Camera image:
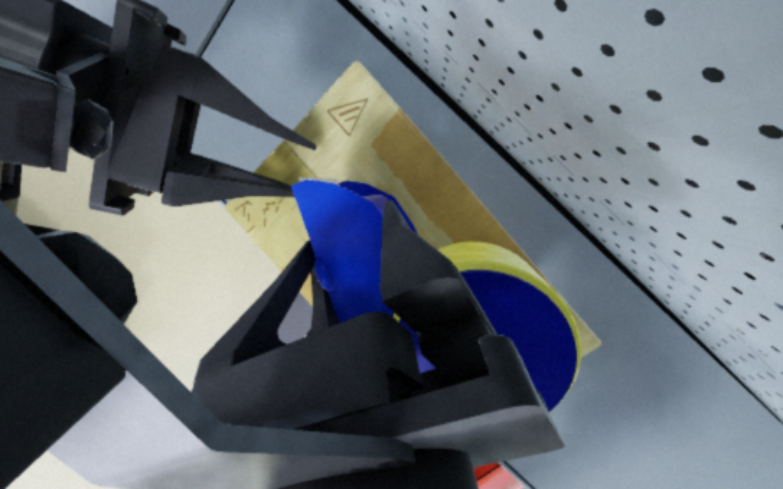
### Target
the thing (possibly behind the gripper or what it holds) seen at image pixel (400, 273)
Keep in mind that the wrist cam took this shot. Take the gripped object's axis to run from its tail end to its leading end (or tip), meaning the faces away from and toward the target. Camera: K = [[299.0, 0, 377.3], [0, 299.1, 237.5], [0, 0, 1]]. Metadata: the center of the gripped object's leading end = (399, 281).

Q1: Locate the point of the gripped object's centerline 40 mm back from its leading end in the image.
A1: (388, 304)
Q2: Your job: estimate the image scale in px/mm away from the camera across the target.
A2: 1.3
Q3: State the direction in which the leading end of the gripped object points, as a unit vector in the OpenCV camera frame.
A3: [0.22, -0.18, 0.96]
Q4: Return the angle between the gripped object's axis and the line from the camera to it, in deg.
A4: 20 deg
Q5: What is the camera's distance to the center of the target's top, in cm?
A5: 22.1 cm
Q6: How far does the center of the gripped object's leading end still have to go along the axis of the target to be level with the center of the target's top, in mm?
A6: Can't tell exactly at this size: probably 9 to 32 mm. A closer look would help.
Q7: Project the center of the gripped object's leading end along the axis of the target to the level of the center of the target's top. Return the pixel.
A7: (402, 273)
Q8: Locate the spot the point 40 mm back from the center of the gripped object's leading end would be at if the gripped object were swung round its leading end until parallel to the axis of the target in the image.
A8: (392, 306)
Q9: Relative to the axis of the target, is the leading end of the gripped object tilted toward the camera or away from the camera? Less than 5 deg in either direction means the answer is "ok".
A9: ok
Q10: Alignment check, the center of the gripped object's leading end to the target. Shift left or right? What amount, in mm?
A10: left, 1 mm
